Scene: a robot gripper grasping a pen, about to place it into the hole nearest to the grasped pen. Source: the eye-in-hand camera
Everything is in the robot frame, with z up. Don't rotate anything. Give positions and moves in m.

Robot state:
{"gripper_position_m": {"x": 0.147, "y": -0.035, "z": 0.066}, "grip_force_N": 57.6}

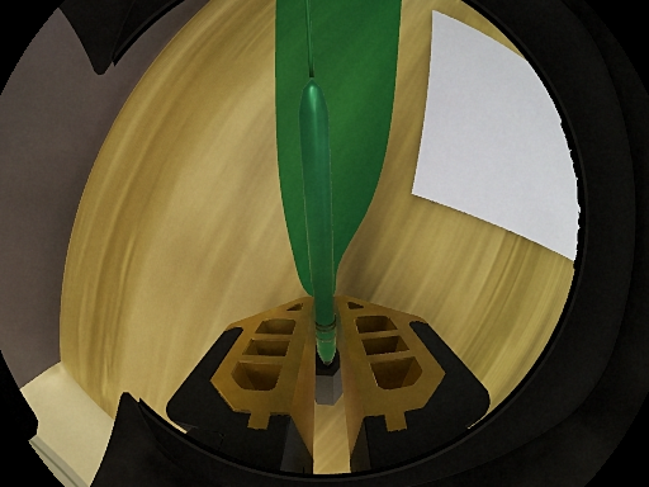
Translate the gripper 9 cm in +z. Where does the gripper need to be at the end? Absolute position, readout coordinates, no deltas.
{"x": 0.147, "y": -0.035, "z": 0.156}
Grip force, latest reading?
57.6 N
